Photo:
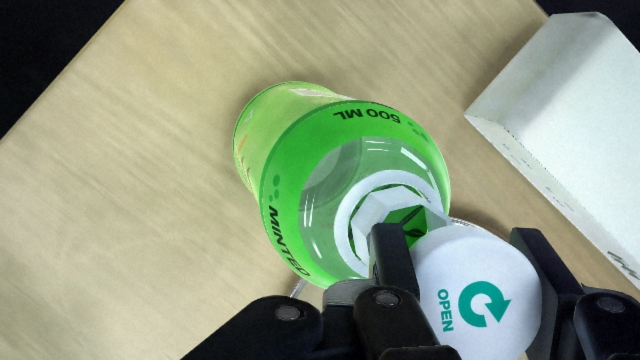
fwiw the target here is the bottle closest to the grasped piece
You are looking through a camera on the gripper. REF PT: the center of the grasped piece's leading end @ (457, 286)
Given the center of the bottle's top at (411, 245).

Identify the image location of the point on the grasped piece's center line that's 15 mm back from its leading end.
(470, 299)
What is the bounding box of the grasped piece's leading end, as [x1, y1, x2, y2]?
[395, 224, 519, 347]
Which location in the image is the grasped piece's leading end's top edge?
(457, 224)
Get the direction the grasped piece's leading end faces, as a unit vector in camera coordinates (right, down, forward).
[0.01, -0.03, 1.00]
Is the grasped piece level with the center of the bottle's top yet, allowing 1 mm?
no
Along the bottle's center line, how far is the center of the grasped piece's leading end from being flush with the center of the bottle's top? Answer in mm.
13.6 mm
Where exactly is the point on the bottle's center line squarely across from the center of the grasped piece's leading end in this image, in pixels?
(430, 261)
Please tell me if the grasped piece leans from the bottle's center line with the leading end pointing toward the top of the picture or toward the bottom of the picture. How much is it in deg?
9° down
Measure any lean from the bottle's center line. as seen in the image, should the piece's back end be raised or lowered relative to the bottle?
it should be lowered.
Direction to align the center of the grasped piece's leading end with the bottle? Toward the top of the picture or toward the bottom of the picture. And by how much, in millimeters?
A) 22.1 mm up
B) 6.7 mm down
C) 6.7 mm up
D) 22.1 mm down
C
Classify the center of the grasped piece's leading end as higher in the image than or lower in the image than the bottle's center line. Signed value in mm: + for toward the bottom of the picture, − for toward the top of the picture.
+6.7
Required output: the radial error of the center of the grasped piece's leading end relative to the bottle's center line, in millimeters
9.7
